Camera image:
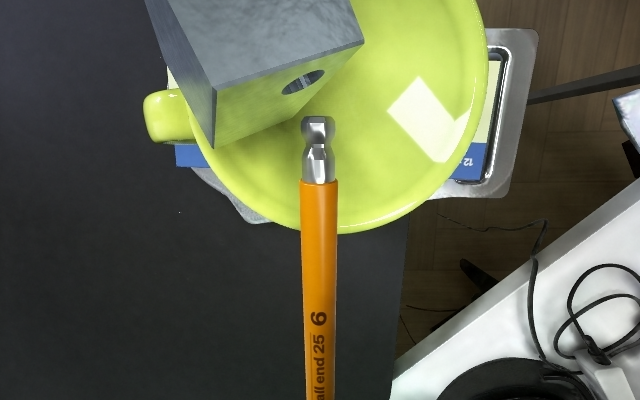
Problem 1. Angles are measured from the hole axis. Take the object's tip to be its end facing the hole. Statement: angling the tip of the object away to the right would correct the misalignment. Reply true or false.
false
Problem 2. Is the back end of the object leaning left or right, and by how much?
Left, 25°
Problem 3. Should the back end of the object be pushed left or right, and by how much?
Right, 25°
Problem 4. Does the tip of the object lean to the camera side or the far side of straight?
It leans to the camera side, by 7°.
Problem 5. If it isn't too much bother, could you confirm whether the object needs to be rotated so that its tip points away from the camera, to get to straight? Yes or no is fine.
Yes
